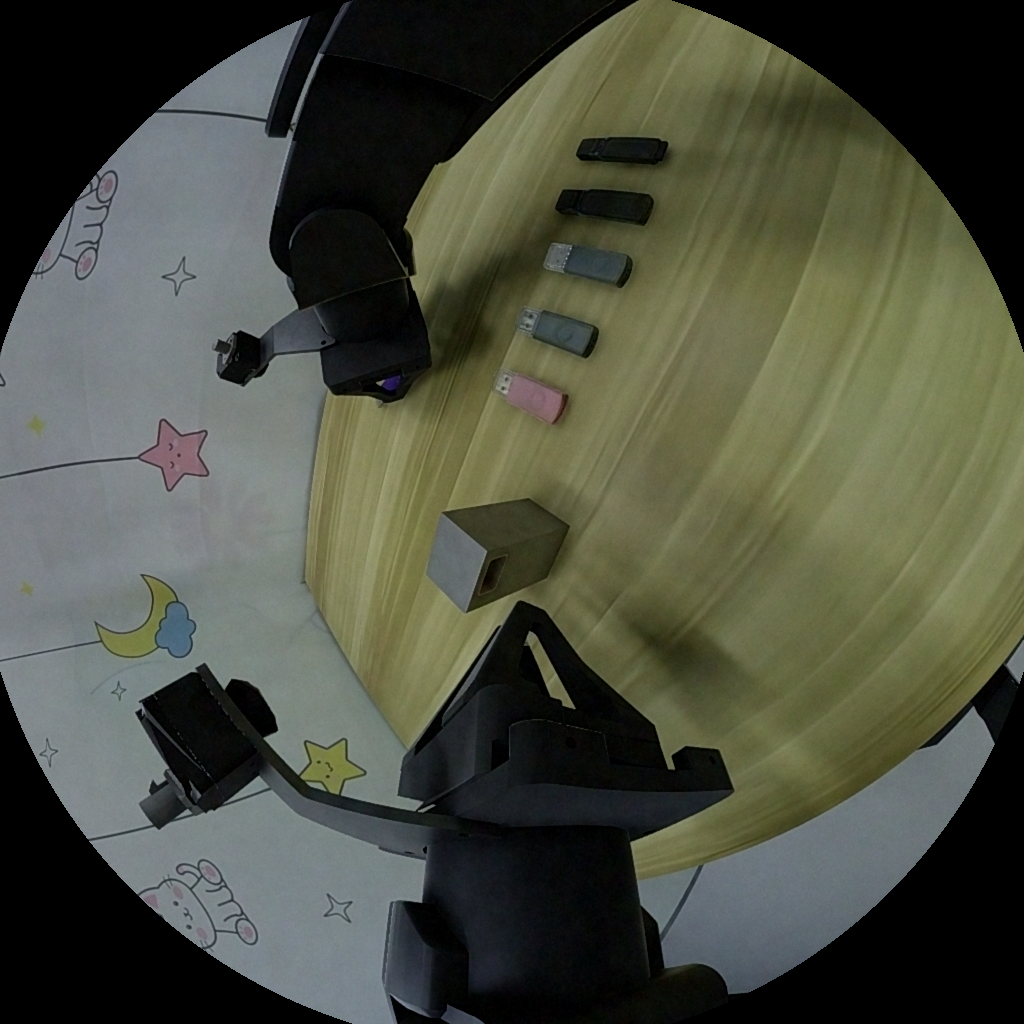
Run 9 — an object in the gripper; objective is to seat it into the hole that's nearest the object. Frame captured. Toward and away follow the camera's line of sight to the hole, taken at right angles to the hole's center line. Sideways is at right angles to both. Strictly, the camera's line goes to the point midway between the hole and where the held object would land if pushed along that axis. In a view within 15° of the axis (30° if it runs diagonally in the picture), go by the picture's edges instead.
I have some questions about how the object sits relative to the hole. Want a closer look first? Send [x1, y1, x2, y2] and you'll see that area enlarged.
[440, 530, 560, 650]
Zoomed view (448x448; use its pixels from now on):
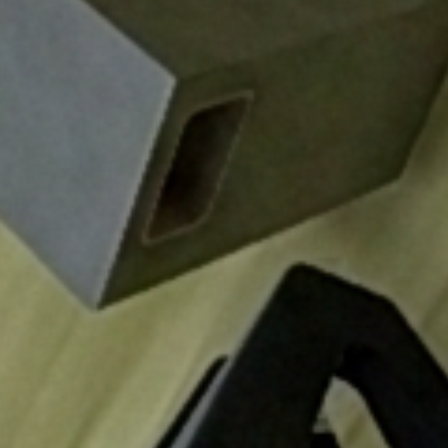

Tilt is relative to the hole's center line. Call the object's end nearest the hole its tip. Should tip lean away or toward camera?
toward

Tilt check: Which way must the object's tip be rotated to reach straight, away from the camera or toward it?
The tip must be rotated 9.1° toward the camera.

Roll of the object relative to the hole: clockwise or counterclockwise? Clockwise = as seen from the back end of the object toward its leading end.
Clockwise

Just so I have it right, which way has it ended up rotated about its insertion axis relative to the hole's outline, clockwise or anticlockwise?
Clockwise

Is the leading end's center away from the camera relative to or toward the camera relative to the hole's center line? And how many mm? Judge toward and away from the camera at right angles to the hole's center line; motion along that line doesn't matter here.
Away, 12.5 mm

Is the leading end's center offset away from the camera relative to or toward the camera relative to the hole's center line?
Away

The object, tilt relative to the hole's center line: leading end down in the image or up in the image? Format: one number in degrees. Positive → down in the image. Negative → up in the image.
-15.4

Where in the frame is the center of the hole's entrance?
(197, 169)

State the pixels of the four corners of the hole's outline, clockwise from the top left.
(188, 113), (252, 93), (204, 218), (142, 243)

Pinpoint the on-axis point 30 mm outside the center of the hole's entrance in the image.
(374, 320)

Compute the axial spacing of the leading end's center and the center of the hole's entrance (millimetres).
16.0 mm

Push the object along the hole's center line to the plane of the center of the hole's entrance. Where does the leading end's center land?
(206, 224)

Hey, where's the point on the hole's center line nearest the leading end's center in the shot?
(287, 247)
